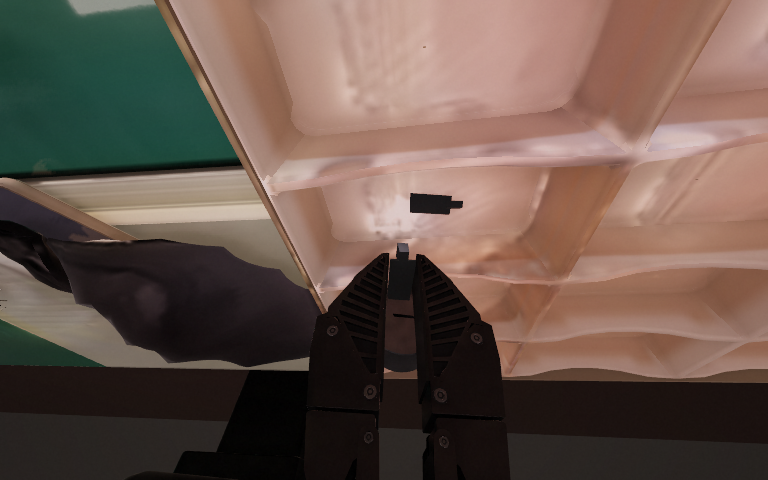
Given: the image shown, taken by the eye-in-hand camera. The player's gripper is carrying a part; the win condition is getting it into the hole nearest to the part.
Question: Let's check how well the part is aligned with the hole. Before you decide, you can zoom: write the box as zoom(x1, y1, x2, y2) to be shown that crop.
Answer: zoom(330, 200, 480, 350)
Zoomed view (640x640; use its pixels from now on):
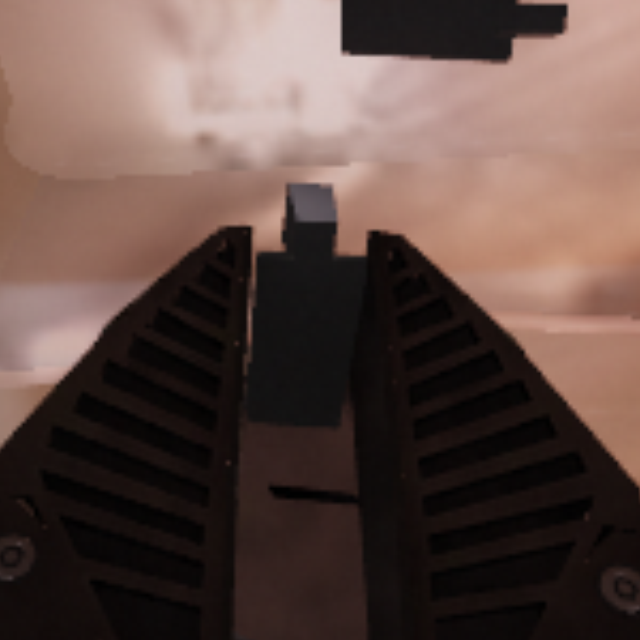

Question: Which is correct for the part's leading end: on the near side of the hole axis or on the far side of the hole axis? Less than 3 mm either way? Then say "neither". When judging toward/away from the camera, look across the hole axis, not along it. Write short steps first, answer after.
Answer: Leading end at (291, 427), hole at (314, 495)
Gap along the axis ≈ 24.4 mm
Pushed straight in, it lands at (280, 512)
Its miss has a component of 23.0 px to the near side
Scale that way ≈ 5.6 px/mm
Offset = 23.0 / 5.6 = 4.1 mm
So: near side

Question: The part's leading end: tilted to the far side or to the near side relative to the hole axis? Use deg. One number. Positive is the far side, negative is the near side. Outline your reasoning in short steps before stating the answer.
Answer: Leading end at (291, 427)
30 mm back along its center line: (309, 262)
If it were straight, that would be at (309, 294)
The difference has a component of 34.3 px to the far side
At about 5.91 px/mm, that's 34.3 / 5.91 = 5.8 mm
Its rear end leans asin(5.8 / 30) = 11° that way, so its leading end points to the near side
So: -11
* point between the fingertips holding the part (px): (303, 306)
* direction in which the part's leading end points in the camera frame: [-0.05, 0.84, 0.53]
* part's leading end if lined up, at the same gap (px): (329, 410)
